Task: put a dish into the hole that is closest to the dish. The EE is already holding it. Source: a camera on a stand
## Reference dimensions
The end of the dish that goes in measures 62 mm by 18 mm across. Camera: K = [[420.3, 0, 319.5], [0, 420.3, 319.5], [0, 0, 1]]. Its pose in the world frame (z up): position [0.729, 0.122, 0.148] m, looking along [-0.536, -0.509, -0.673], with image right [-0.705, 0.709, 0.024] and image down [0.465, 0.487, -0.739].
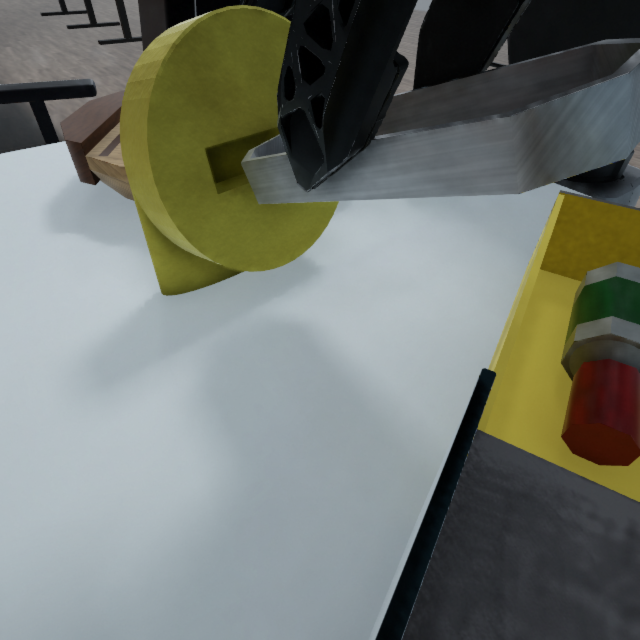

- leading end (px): x=278, y=157
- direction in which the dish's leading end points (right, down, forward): [-0.67, -0.18, 0.72]
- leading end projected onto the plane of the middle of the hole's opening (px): x=270, y=157
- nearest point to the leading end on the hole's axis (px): x=275, y=153

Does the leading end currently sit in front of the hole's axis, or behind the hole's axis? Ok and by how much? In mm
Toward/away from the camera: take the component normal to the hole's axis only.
1.9 mm behind

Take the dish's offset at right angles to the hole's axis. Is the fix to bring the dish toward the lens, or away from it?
Toward the lens, 1.9 mm.

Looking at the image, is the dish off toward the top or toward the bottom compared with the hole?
It's off toward the bottom of the image.

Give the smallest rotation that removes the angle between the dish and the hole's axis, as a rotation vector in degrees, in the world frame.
[-7, 0, 0]

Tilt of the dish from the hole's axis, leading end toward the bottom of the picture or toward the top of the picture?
down

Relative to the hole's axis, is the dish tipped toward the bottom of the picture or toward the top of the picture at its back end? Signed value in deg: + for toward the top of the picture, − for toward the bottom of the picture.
7

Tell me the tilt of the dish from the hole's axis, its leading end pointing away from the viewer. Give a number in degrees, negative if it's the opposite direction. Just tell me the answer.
2

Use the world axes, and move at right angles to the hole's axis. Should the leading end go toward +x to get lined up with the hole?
yes

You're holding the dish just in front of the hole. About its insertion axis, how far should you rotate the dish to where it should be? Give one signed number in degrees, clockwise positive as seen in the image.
+8°

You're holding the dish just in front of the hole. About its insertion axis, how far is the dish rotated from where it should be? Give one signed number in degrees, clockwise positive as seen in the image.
-8°
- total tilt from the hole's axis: 7°
